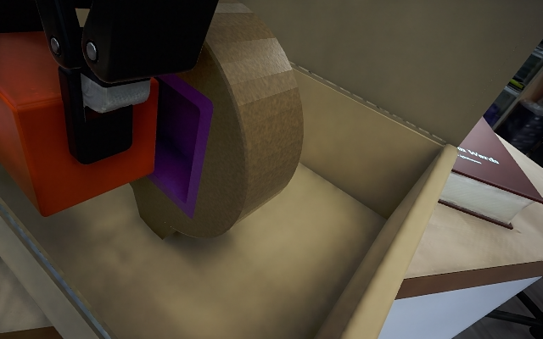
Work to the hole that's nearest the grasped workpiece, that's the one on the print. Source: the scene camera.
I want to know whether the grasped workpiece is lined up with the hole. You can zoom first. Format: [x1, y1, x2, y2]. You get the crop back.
[0, 0, 290, 290]
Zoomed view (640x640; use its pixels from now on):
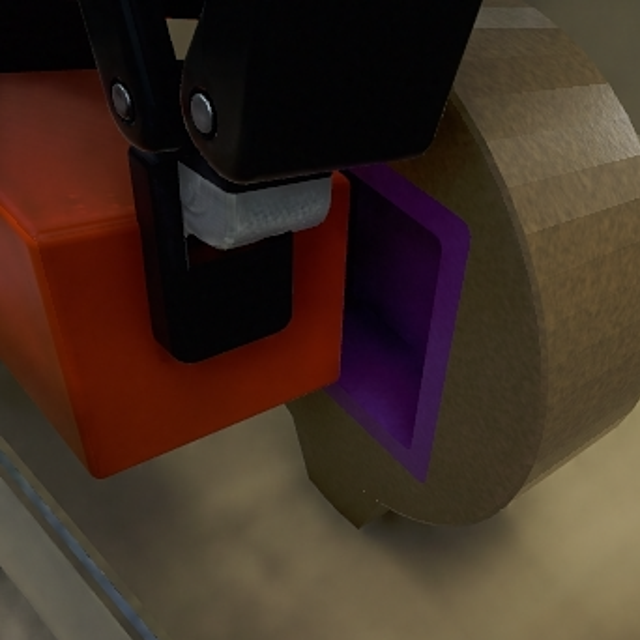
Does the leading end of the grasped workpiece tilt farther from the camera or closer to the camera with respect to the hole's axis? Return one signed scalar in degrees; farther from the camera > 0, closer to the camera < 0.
0
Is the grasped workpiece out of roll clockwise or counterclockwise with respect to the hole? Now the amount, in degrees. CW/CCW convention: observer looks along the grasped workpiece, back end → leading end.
clockwise, 1 deg
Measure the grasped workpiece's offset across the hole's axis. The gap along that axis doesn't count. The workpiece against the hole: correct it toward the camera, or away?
toward the camera
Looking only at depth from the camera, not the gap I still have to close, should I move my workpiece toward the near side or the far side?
Toward the near side.
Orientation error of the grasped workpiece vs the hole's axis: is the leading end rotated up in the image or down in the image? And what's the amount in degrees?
0 deg
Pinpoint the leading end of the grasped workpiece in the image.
(276, 229)
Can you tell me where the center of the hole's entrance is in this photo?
(341, 289)
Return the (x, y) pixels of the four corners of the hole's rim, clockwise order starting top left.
(263, 106), (443, 240), (411, 453), (270, 322)
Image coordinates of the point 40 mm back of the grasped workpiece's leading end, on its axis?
(68, 279)
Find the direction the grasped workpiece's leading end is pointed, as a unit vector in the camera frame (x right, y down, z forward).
[0.61, -0.37, 0.70]
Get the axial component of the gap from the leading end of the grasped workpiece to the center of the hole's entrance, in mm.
1 mm
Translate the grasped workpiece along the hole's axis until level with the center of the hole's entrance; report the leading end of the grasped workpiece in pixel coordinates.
(281, 228)
